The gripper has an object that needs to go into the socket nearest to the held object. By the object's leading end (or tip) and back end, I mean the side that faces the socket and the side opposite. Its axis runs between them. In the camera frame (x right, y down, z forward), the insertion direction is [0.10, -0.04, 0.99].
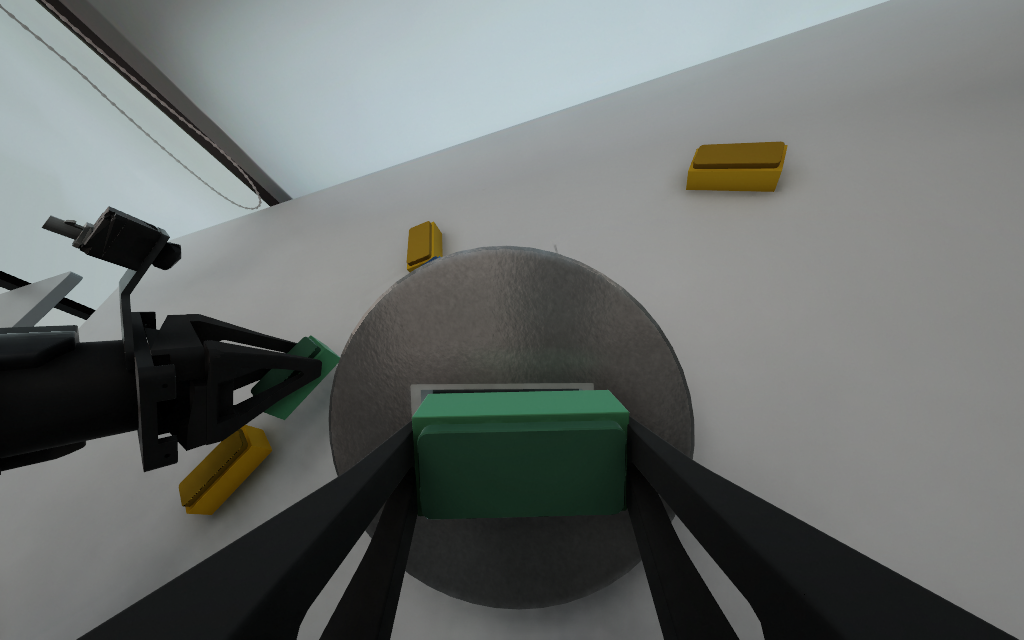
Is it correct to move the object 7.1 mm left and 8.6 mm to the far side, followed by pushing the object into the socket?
Not yet. Tilt the object's back end 8° left and 3° to the near side, pivoting on its leading end. Then make that move, and guide it straight in.

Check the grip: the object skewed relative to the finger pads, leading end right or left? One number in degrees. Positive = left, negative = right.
1

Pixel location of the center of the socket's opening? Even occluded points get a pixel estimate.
(500, 431)

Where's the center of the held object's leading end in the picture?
(519, 434)

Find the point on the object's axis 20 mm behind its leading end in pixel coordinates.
(522, 466)

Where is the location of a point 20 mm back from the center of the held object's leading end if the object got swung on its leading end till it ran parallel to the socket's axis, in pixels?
(514, 461)

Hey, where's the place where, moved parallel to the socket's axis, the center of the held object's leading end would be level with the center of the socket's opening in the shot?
(522, 417)

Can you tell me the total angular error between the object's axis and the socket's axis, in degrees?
8°
